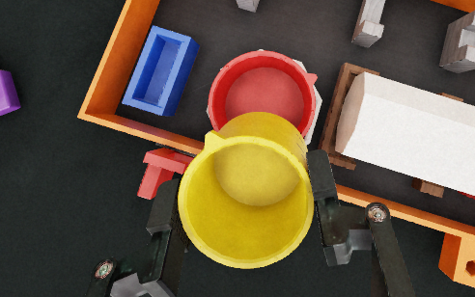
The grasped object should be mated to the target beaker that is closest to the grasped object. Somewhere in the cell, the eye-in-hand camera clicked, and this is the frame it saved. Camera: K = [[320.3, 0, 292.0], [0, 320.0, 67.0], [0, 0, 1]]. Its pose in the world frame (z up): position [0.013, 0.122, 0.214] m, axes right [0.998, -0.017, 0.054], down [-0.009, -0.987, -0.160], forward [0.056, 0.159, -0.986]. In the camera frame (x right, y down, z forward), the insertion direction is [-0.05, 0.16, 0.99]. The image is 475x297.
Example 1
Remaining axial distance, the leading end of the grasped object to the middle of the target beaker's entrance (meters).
Hard to tell from nearly end-on: roughly 0.0000 to 0.0110 m. A side view would settle it.

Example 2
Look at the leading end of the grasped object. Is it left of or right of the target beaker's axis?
left

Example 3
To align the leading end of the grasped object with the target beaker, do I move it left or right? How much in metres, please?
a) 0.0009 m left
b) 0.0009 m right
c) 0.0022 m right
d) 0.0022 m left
b

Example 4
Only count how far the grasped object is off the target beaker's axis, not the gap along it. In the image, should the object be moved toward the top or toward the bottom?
Top
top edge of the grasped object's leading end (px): (258, 111)
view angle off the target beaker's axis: 3.7°
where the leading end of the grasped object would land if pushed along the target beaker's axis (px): (259, 158)
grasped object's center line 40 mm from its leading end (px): (247, 199)

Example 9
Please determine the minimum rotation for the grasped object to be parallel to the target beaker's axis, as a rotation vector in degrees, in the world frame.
[-13, 3, 0]

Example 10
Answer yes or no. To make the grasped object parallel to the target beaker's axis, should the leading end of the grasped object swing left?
yes
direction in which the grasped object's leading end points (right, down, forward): [0.00, -0.06, 1.00]
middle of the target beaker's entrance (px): (262, 103)

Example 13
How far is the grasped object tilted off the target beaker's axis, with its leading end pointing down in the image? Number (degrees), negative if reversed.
-12.6

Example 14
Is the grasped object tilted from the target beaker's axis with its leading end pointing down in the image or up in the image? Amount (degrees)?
up, 12.6°

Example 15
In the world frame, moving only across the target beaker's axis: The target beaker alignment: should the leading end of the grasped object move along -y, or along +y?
+y

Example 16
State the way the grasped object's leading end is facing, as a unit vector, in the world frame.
[0.06, 0.22, -0.97]
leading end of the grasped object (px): (259, 160)

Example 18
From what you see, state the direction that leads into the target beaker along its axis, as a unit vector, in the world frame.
[0.00, 0.00, -1.00]
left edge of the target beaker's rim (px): (212, 102)
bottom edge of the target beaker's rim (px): (261, 153)
